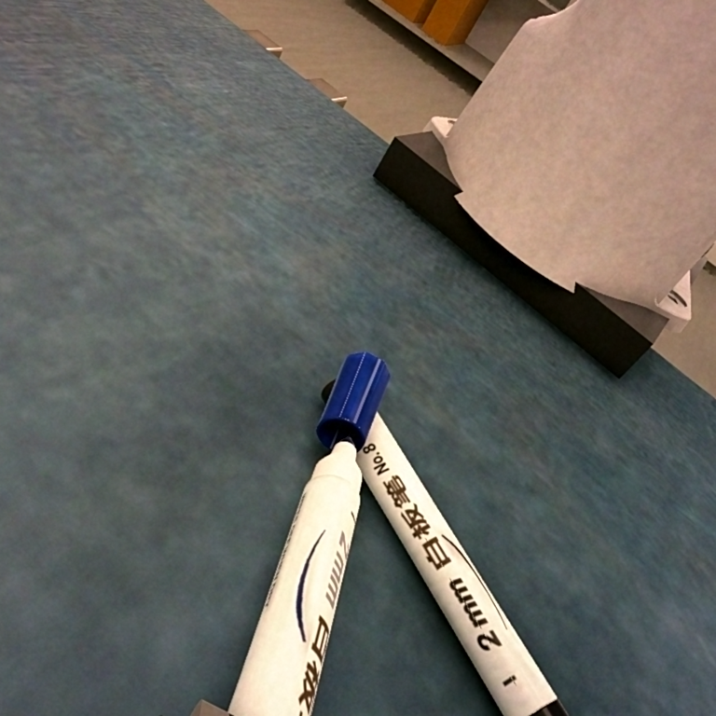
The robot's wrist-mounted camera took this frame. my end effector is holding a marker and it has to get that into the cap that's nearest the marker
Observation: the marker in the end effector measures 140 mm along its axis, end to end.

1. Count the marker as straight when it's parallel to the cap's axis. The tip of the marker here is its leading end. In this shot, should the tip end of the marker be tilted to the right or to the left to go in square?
It should be tilted to the right.
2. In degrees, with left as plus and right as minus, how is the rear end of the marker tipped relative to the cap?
-3°
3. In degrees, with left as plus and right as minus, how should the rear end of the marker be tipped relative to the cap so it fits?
+3°
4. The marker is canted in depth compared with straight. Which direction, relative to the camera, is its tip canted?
Away from the camera
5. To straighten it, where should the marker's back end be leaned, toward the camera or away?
It should be leaned away from the camera.
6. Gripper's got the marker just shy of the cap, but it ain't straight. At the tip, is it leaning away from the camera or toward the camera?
Away
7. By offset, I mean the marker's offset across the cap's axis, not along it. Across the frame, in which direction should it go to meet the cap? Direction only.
left
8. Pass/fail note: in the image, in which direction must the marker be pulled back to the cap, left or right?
Left
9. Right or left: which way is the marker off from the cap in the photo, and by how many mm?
Right, 2.4 mm
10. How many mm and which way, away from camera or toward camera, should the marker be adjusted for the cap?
2.9 mm away from the camera.
